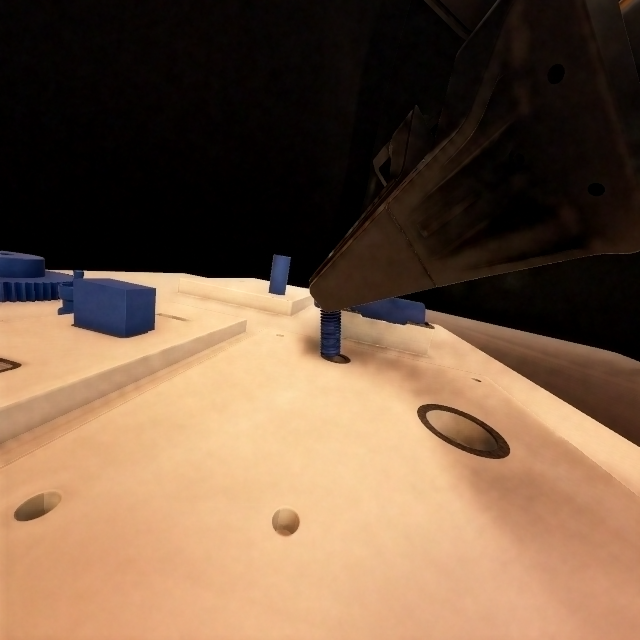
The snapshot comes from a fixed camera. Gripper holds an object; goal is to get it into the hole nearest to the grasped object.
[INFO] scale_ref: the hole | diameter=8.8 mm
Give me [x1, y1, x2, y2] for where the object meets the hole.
[290, 290, 390, 390]
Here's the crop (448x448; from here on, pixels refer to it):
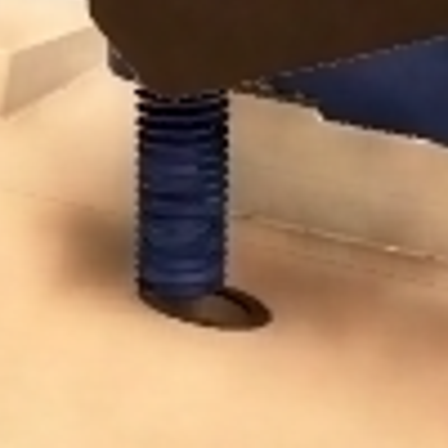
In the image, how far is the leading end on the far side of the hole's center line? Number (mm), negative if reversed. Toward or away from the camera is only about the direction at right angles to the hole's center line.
-1
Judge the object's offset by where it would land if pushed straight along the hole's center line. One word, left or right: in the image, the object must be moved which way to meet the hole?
right
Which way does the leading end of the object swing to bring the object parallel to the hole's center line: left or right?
Left
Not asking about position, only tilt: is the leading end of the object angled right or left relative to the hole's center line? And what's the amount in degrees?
Right, 9°
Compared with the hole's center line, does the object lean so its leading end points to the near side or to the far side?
Far side
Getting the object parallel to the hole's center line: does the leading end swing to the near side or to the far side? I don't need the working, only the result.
Near side
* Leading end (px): (181, 282)
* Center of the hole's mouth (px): (204, 302)
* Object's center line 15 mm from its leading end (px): (183, 125)
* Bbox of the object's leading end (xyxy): [135, 264, 226, 302]
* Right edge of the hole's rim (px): (251, 312)
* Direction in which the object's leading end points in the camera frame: [0.00, 0.96, 0.29]
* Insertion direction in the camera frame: [-0.18, 0.96, 0.20]
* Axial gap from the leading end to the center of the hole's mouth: 2 mm
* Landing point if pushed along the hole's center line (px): (177, 301)
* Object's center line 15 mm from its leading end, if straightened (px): (212, 124)
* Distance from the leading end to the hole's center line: 3 mm
